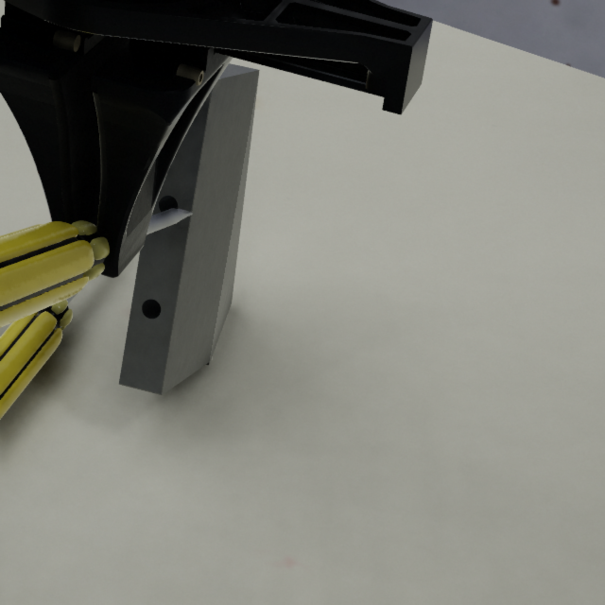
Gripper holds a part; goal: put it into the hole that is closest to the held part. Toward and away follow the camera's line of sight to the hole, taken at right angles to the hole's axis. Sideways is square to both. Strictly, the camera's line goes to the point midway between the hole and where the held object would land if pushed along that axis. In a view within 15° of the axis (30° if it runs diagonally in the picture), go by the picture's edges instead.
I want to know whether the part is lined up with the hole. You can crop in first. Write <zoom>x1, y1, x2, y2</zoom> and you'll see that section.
<zoom>150, 180, 260, 290</zoom>
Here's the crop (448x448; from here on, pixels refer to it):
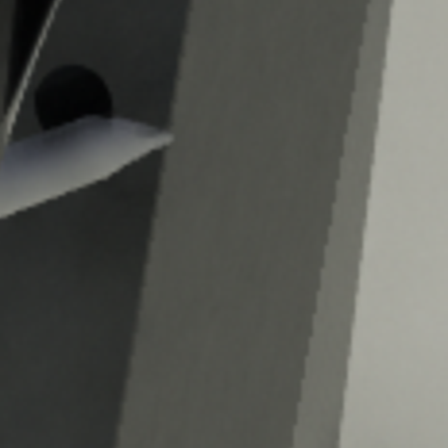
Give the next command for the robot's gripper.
Move the part 4.0 mm up in the image and 5.7 mm farther from the camera. Then slide it straight in.
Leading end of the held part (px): (142, 129)
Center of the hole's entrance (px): (73, 105)
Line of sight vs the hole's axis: 21 degrees
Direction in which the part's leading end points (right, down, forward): [0.25, -0.16, 0.95]
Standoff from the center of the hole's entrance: 2.9 mm
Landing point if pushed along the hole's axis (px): (154, 124)
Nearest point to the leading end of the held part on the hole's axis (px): (61, 109)
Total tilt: 1 degree
